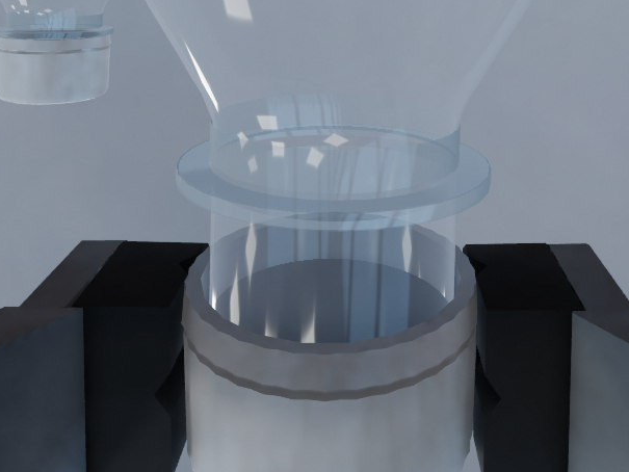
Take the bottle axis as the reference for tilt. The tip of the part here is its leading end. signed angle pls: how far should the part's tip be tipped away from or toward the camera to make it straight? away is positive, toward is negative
+2°
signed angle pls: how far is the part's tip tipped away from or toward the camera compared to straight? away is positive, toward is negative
-2°
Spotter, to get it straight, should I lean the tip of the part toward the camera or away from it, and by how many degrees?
Away from the camera, 2°
